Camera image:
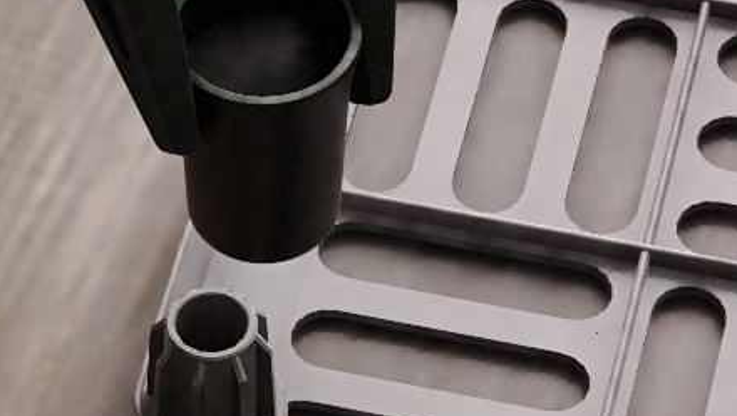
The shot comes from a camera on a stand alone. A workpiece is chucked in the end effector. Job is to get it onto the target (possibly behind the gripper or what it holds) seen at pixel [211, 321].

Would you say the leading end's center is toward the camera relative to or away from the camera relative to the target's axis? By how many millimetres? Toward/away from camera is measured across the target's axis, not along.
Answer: 3 mm toward
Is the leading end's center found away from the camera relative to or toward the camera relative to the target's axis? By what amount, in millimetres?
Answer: 3 mm toward
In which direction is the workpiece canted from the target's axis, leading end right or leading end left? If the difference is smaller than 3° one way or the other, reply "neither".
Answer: neither
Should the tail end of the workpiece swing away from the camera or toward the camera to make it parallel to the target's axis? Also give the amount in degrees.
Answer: 1° away
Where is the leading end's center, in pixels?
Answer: x=263, y=208
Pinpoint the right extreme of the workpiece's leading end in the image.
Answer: x=340, y=208
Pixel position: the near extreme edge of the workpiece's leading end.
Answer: x=263, y=268
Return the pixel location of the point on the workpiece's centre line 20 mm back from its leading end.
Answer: x=263, y=120
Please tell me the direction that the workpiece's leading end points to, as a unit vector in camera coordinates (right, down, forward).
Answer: [0.04, 0.58, 0.81]
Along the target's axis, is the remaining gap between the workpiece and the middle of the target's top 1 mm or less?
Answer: no
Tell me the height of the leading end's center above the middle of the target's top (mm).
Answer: 30
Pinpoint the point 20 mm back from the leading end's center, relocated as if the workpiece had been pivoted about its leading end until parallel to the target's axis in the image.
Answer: x=265, y=118
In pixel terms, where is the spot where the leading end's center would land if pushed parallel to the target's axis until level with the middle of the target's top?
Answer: x=262, y=335
